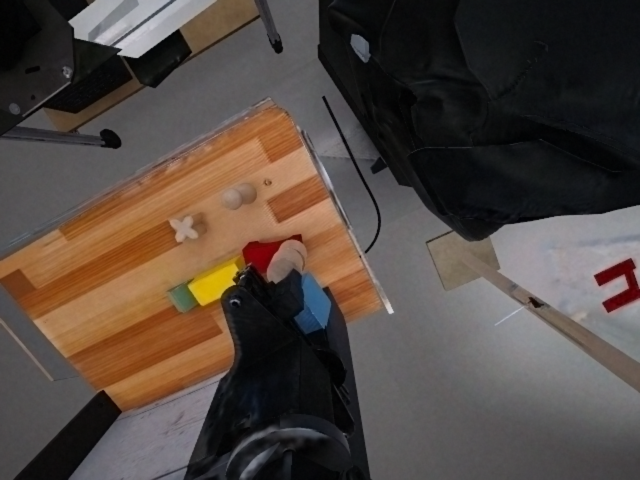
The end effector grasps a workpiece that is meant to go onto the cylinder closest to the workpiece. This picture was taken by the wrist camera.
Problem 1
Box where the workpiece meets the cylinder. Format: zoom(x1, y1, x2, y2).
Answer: zoom(240, 210, 360, 330)
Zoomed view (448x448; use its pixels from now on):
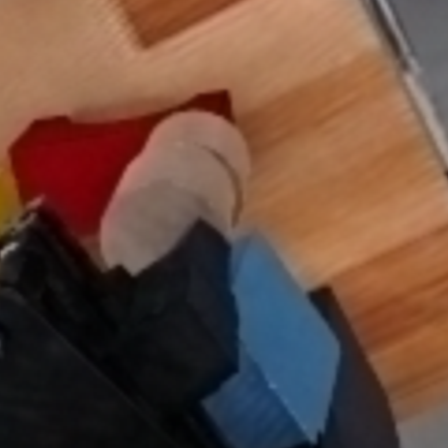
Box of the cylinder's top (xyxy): [99, 181, 226, 299]
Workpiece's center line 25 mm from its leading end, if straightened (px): (228, 380)
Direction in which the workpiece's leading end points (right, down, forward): [0.16, -0.41, 0.90]
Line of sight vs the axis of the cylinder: 23 degrees
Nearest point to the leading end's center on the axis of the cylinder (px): (140, 306)
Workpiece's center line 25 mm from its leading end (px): (206, 399)

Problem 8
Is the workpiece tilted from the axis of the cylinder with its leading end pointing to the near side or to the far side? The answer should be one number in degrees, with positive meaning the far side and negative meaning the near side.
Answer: -11

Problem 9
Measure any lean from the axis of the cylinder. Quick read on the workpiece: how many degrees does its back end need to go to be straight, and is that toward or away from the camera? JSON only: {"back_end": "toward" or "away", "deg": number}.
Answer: {"back_end": "toward", "deg": 11}
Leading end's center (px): (237, 314)

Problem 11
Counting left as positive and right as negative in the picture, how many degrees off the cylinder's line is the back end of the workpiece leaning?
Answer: 7°

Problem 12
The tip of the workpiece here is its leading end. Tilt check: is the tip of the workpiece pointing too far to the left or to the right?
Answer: right

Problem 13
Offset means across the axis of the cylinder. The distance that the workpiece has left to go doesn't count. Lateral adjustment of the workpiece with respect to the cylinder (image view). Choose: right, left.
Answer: Left
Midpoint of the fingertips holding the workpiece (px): (221, 342)
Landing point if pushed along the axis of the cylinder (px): (246, 247)
